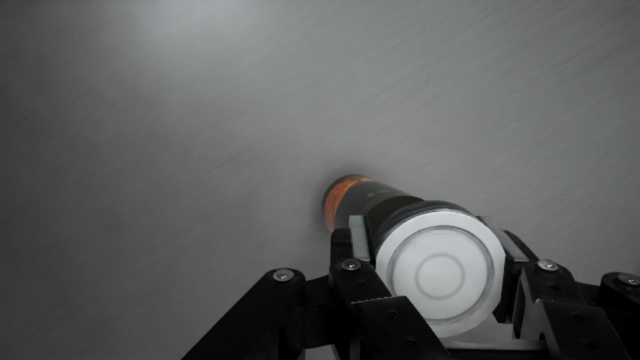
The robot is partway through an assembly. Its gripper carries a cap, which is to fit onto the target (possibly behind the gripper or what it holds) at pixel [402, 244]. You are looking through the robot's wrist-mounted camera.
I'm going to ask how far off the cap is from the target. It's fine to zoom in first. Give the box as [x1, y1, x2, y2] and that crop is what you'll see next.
[250, 100, 510, 360]
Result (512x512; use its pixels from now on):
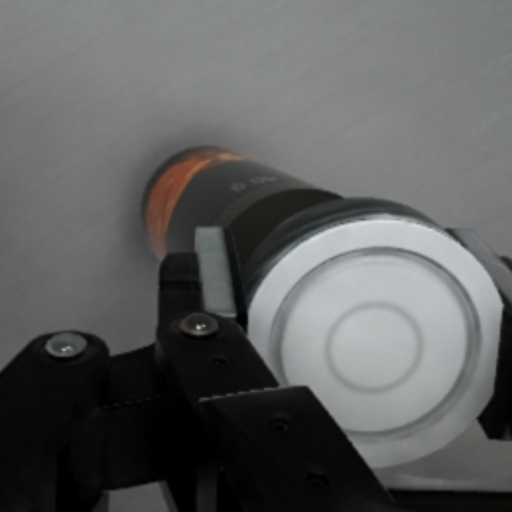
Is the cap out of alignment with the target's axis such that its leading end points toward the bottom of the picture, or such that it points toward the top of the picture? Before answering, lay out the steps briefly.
Leading end at (354, 315)
10 mm back along its center line: (369, 340)
If it were straight, that would be at (379, 334)
The difference has a component of 6.1 px toward the bottom of the picture
At about 6.29 px/mm, that's 6.1 / 6.29 = 1.0 mm
Its back end leans asin(1.0 / 10) = 6° that way, so its leading end points toward the top of the picture
So: Up
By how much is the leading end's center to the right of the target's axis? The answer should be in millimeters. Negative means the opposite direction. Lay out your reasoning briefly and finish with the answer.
Leading end at (354, 315), target at (300, 284)
Gap along the axis ≈ 37.1 mm
Pushed straight on, it lands at (283, 262)
Its miss has a component of 17.1 px to the left
Scale that way ≈ 4.65 px/mm
Offset = 17.1 / 4.65 = 3.7 mm
So: -3.7
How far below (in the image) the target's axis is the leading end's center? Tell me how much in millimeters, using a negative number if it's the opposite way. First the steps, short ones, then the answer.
Leading end at (354, 315), target at (300, 284)
Gap along the axis ≈ 37.1 mm
Pushed straight on, it lands at (283, 262)
Its miss has a component of 22.2 px toward the top of the picture
Scale that way ≈ 4.72 px/mm
Offset = 22.2 / 4.72 = 4.7 mm
So: -4.7
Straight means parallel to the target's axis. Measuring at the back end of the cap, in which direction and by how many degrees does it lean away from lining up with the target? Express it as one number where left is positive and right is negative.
+9°
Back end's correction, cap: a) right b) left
a
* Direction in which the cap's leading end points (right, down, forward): [0.00, -0.22, 0.98]
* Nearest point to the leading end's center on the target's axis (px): (374, 341)
